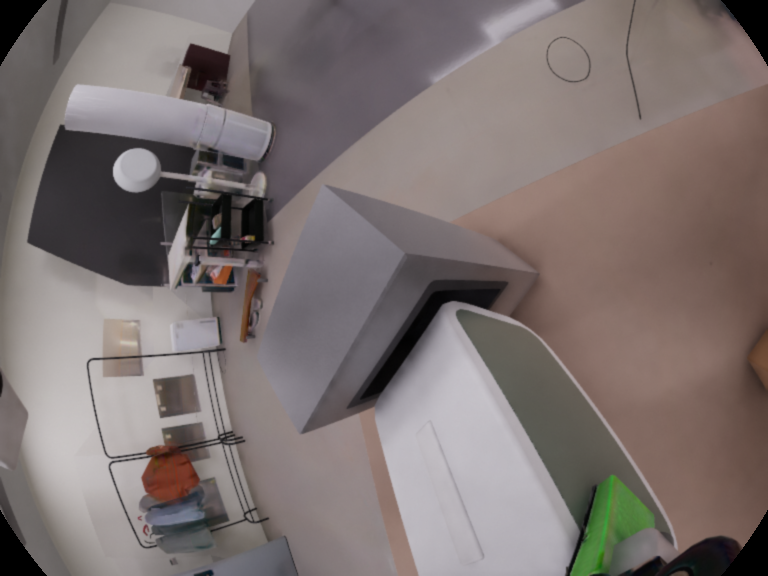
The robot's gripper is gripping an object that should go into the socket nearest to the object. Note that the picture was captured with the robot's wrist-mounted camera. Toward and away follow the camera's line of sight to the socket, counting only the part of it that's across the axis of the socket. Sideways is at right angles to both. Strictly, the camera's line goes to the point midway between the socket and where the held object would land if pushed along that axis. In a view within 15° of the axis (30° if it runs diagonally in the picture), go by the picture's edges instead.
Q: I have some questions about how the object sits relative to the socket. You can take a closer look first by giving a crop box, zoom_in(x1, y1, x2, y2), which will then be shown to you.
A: zoom_in(250, 166, 660, 576)
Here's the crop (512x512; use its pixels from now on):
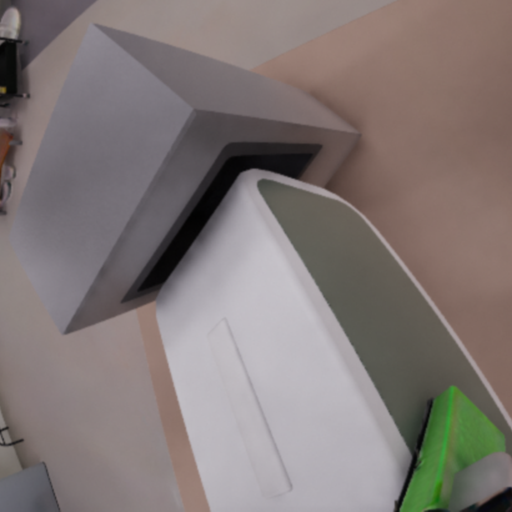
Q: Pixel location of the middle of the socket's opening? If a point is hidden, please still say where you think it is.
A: (235, 218)
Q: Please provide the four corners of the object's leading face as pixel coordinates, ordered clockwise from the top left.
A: (252, 163), (331, 189), (252, 286), (173, 278)
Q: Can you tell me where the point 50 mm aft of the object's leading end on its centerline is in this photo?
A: (308, 340)
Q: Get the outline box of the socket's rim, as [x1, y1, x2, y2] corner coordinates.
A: [135, 152, 314, 293]
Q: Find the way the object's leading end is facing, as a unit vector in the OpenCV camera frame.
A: [-0.22, -0.55, 0.81]
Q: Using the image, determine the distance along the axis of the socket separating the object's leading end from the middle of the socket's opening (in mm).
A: 9.8 mm
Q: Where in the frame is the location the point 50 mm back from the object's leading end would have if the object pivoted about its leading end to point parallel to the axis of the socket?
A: (340, 325)
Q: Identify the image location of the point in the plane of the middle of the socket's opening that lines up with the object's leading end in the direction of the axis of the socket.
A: (237, 219)
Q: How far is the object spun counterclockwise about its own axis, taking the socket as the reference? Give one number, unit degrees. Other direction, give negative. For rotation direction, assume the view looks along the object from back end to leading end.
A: 1
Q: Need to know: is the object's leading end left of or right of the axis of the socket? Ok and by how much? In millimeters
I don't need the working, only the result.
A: 0.0 mm
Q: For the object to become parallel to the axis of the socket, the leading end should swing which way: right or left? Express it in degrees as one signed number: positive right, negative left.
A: -13
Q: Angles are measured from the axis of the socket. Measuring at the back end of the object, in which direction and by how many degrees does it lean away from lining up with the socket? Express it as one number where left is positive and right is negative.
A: +13°
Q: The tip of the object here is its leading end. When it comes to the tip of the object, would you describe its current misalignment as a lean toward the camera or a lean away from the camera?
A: Away
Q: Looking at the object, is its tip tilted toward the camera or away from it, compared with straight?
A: away
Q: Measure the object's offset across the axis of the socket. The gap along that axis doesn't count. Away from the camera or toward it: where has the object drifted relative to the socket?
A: Away from it
